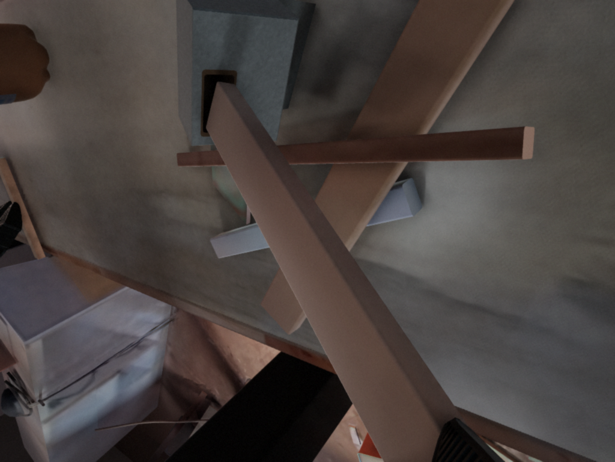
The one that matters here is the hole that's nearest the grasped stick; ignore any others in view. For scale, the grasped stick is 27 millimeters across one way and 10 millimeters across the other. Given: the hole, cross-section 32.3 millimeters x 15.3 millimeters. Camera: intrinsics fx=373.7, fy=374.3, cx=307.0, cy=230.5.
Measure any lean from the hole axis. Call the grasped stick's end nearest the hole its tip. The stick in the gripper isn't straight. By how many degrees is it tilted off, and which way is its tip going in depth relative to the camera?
3°, tip toward the camera

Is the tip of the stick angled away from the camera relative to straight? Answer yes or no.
no

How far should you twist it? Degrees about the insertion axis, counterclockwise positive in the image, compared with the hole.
+10

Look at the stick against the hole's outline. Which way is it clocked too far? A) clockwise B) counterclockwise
A

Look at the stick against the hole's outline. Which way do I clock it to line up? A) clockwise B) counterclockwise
B
